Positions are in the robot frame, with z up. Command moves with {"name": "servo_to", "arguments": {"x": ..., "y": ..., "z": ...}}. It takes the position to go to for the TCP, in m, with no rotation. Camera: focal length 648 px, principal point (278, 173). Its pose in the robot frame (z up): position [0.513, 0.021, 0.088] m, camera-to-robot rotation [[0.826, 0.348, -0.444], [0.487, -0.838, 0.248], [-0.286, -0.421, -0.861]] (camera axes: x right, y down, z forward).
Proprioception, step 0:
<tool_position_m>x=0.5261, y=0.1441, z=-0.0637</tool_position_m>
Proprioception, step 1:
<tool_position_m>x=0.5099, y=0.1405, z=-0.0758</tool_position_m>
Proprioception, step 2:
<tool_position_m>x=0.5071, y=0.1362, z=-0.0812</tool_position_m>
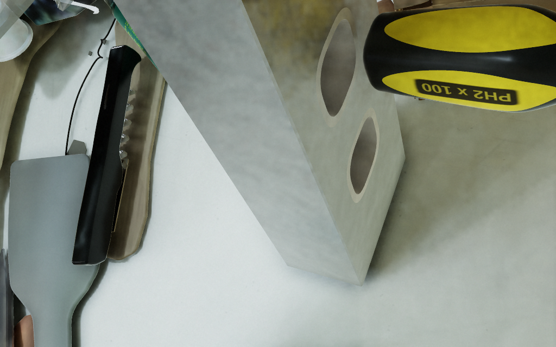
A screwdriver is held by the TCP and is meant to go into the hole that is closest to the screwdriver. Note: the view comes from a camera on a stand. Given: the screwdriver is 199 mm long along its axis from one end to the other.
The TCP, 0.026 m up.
{"name": "servo_to", "arguments": {"x": 0.5071, "y": 0.1362, "z": -0.0552}}
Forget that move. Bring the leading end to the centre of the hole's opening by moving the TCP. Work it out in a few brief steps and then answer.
Now at x=0.5071, y=0.1362, z=-0.0812
Move by x=-0.0041, y=-0.0123, z=0.0057
x: 0.5071 - 0.0041 = 0.5030
y: 0.1362 - 0.0123 = 0.1239
z: -0.0812 + 0.0057 = -0.0755
=> {"name": "servo_to", "arguments": {"x": 0.5030, "y": 0.1239, "z": -0.0755}}
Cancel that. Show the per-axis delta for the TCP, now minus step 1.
x=-0.0028, y=-0.0043, z=-0.0054
